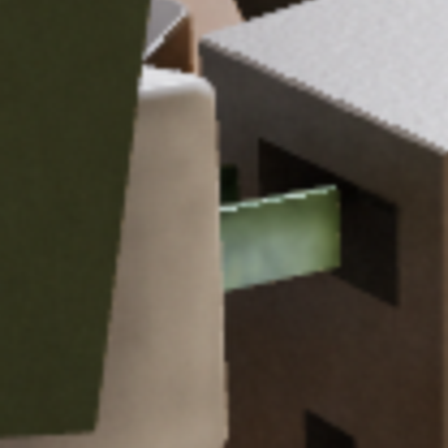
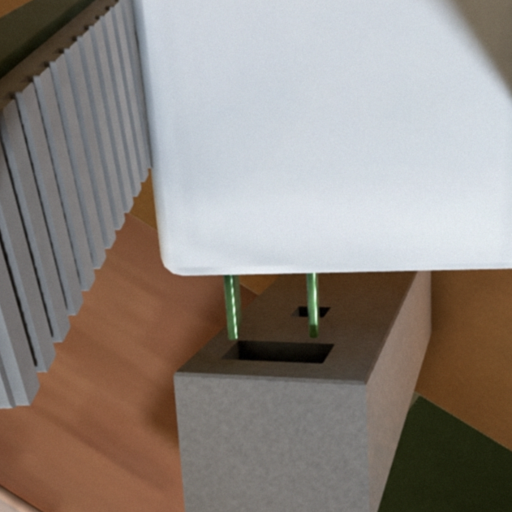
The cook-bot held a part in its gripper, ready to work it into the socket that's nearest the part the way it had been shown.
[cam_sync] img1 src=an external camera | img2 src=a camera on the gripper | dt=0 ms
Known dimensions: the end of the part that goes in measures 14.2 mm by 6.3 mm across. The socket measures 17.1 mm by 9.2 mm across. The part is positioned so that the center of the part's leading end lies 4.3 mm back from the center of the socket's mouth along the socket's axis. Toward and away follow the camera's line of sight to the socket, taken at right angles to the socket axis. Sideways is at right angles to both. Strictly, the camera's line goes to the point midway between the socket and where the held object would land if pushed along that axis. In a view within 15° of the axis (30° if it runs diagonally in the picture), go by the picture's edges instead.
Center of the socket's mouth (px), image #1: [326, 221]
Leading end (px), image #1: [284, 213]
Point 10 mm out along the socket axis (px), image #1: [232, 258]
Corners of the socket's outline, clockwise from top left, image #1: [258, 136], [398, 205], [398, 310], [260, 235]
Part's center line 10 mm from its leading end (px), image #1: [185, 232]
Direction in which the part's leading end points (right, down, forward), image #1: [0.83, -0.05, 0.56]
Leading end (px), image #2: [275, 330]
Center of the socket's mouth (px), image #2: [278, 351]
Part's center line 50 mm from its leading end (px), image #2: [255, 6]
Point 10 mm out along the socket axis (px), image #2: [275, 292]
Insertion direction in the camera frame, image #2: [0.03, 0.97, 0.22]
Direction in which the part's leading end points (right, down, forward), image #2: [0.02, 0.93, 0.36]
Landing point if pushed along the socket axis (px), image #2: [276, 355]
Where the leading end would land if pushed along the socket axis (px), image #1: [324, 198]
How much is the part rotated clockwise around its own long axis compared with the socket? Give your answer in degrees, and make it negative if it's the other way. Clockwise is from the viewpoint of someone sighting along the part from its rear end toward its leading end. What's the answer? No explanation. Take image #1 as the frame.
-12
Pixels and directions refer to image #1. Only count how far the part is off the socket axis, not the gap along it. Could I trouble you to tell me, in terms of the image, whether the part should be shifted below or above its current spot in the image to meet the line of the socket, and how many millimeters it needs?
Below, 1.8 mm
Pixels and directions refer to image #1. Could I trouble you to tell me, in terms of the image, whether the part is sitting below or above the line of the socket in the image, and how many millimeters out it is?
Above, 1.8 mm
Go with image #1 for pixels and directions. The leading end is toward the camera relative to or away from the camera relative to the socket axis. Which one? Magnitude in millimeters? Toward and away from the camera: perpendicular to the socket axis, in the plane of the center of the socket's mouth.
Toward, 0.9 mm
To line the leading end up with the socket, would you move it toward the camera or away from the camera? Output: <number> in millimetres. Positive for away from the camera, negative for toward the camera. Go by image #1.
0.9
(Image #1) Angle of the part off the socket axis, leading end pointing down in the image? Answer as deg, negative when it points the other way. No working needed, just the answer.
8
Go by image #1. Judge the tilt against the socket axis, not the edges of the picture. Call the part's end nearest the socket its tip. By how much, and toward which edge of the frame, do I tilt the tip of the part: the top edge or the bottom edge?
8° toward the top edge
